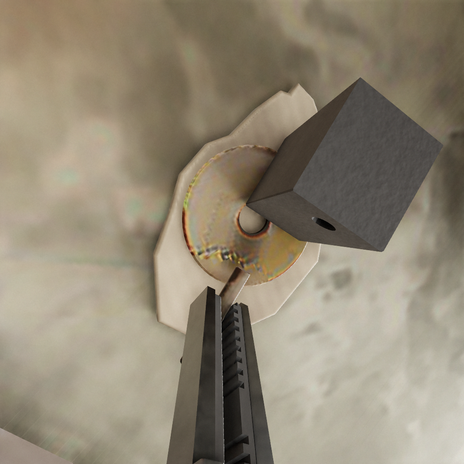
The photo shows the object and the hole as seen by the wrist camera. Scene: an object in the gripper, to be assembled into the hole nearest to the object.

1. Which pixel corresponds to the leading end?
[243, 270]
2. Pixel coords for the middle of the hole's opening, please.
[323, 223]
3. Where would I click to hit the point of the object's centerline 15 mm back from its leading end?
[223, 302]
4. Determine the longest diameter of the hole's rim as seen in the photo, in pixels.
27 px
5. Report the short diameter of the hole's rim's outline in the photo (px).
7 px
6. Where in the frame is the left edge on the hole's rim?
[311, 217]
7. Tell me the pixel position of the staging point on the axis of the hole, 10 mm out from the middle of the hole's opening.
[308, 249]
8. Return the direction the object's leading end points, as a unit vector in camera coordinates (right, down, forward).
[0.51, -0.86, -0.01]
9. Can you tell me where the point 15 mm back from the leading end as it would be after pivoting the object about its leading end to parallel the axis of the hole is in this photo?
[223, 303]
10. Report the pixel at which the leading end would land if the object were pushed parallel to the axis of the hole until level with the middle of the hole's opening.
[278, 211]
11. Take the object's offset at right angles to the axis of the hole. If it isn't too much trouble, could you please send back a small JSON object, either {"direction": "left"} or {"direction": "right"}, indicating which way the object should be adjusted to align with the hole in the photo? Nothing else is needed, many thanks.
{"direction": "right"}
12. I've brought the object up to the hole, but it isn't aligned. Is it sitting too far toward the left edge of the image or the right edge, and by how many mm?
The left edge, 16 mm
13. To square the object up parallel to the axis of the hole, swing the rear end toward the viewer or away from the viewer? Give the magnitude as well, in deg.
toward, 4.7°
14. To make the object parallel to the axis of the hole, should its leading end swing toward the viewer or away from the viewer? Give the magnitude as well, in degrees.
away, 4.7°
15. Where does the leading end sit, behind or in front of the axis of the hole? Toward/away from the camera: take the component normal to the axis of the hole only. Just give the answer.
behind
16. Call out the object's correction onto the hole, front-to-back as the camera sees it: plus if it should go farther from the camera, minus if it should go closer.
-16 mm
